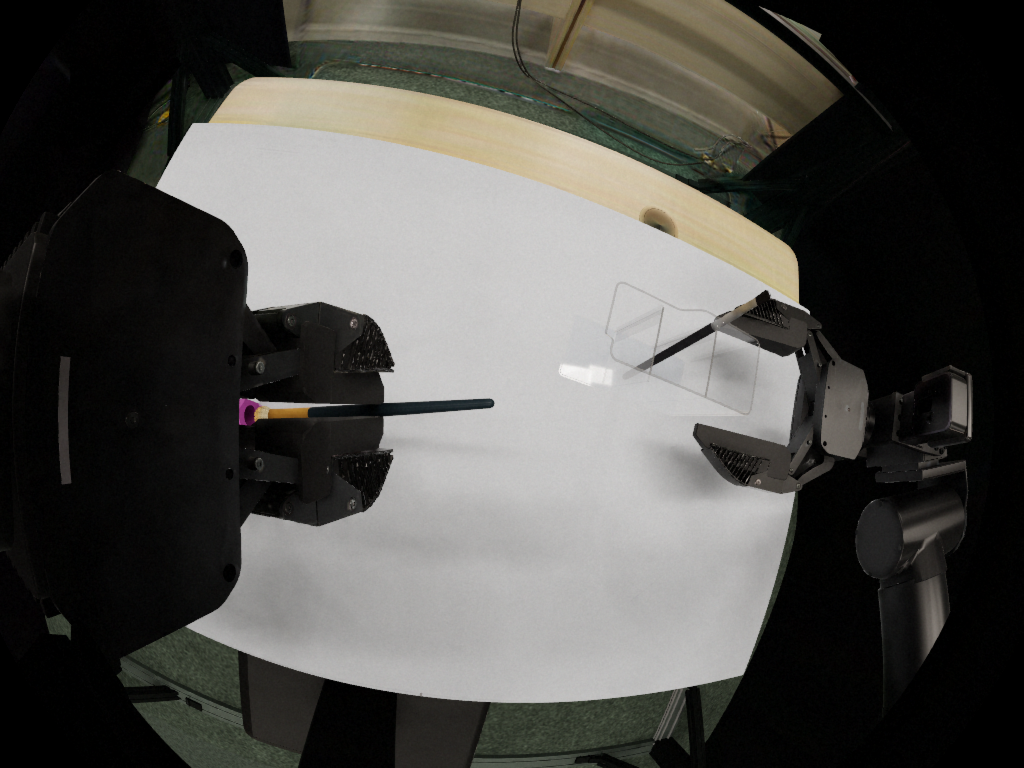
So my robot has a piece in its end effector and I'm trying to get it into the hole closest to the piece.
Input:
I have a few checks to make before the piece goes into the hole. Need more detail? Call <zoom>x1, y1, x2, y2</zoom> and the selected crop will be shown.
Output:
<zoom>210, 360, 310, 460</zoom>
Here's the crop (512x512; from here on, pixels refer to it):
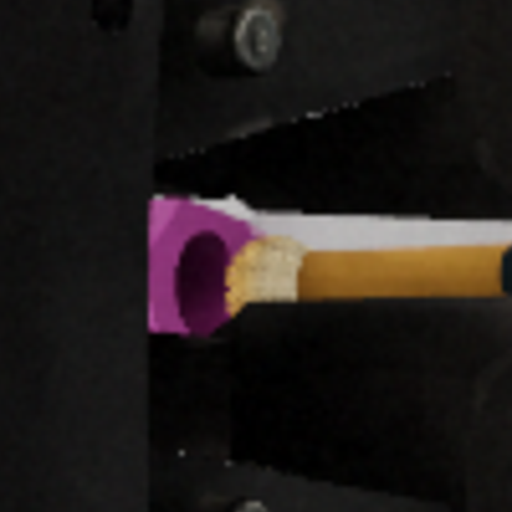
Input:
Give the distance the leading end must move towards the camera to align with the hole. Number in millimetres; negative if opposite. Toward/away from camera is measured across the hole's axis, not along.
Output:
-3.6
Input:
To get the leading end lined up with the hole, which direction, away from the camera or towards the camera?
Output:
Away
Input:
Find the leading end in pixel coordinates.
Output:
(237, 286)
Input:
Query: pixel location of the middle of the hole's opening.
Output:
(205, 285)
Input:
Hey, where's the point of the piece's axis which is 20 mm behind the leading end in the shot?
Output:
(337, 282)
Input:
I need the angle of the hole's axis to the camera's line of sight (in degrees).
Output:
38
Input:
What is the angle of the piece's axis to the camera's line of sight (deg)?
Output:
40
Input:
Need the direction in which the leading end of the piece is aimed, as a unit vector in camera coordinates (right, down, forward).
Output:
[-0.97, 0.07, 0.22]
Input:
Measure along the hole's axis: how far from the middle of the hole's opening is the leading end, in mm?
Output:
11.4 mm
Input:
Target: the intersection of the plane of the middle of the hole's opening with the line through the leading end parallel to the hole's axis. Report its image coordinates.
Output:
(186, 289)
